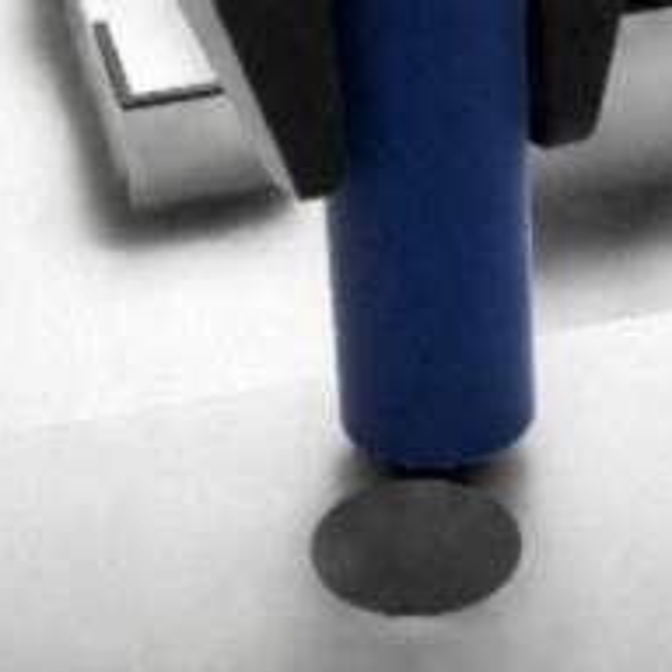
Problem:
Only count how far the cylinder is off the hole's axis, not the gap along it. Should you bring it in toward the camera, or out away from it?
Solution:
In toward the camera
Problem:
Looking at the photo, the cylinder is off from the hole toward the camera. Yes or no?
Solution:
No
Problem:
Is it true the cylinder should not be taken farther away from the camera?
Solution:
Yes
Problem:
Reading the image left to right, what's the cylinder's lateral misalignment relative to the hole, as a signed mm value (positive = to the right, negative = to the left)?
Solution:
+2 mm
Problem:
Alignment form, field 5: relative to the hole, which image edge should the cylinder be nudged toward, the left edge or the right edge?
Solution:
Left edge
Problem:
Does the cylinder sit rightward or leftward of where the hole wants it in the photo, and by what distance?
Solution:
Rightward, 2 mm
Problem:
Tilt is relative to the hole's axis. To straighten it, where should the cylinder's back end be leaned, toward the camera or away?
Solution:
It should be leaned toward the camera.
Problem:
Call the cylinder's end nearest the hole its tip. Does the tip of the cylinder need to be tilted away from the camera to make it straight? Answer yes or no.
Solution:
yes
